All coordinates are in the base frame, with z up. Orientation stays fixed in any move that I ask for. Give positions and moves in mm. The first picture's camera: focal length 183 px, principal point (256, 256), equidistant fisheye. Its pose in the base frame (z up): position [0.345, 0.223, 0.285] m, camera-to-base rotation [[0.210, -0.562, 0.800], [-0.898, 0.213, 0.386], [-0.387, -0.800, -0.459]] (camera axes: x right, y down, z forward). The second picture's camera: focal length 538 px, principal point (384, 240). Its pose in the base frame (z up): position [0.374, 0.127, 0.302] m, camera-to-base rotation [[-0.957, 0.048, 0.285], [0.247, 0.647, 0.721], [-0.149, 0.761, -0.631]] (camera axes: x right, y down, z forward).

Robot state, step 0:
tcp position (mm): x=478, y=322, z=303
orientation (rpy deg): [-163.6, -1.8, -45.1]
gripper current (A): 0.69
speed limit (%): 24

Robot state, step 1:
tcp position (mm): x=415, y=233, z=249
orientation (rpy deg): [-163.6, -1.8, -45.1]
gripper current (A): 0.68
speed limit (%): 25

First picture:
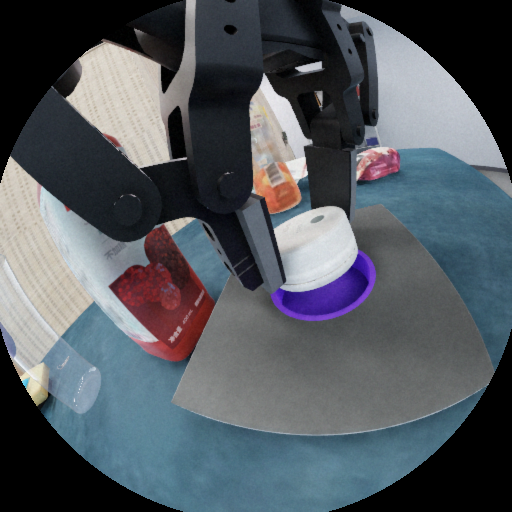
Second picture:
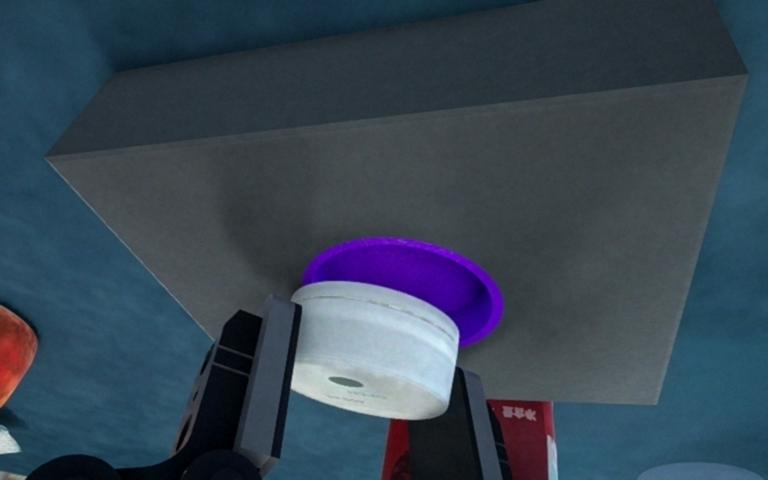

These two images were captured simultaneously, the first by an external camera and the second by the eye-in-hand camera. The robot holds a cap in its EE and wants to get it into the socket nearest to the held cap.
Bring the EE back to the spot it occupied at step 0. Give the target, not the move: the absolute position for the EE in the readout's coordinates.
x=478, y=322, z=303
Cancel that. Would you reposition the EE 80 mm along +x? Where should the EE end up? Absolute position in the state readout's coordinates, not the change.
x=495, y=233, z=249
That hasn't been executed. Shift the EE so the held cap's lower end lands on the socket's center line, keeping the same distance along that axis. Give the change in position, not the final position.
x=-6, y=-2, z=0
